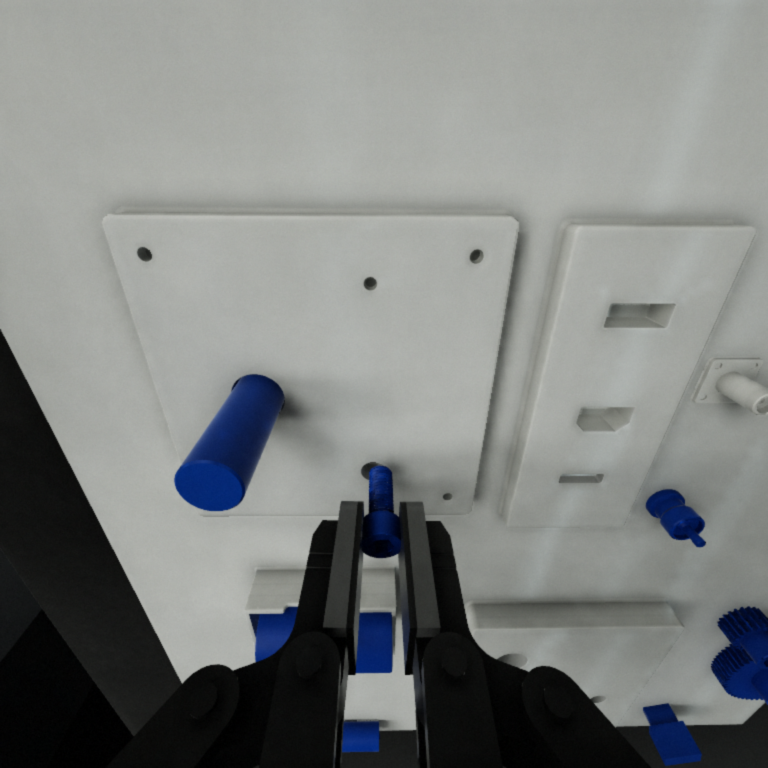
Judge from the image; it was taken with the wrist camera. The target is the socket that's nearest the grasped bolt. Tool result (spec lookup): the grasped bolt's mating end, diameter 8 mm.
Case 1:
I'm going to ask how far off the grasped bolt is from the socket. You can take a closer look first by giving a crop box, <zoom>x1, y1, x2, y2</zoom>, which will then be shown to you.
<zoom>280, 430, 430, 580</zoom>
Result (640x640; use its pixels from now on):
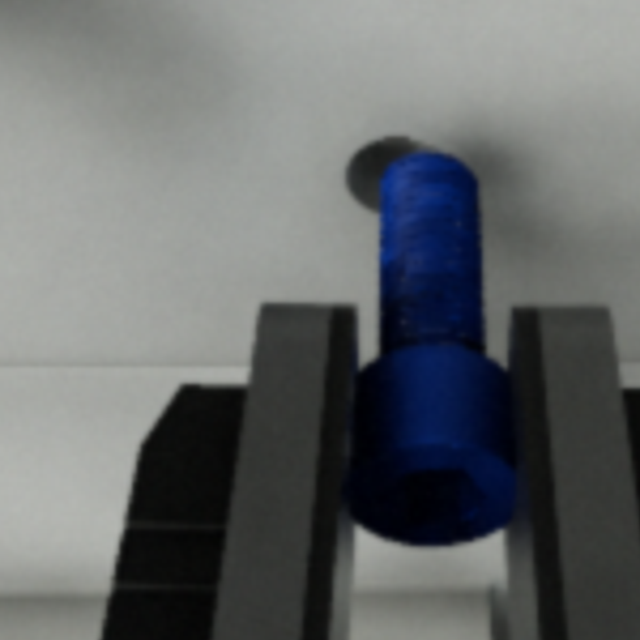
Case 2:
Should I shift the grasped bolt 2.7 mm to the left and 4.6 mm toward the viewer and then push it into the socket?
Not yet. That move goes the wrong way. Swing the grasped bolt's rear end 6° toward the viewer, pivoting on its leading end. Shift the grasped bolt 2.7 mm to the left and 4.6 mm away from the viewer. Then slide it straight in.
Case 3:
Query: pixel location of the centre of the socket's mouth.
(398, 178)
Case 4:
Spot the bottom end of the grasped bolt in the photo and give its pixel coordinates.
(430, 183)
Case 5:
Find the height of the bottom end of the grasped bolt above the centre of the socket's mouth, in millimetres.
5.7
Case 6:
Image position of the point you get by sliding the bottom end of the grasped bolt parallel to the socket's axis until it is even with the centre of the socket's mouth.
(429, 137)
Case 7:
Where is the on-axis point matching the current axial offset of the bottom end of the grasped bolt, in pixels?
(397, 224)
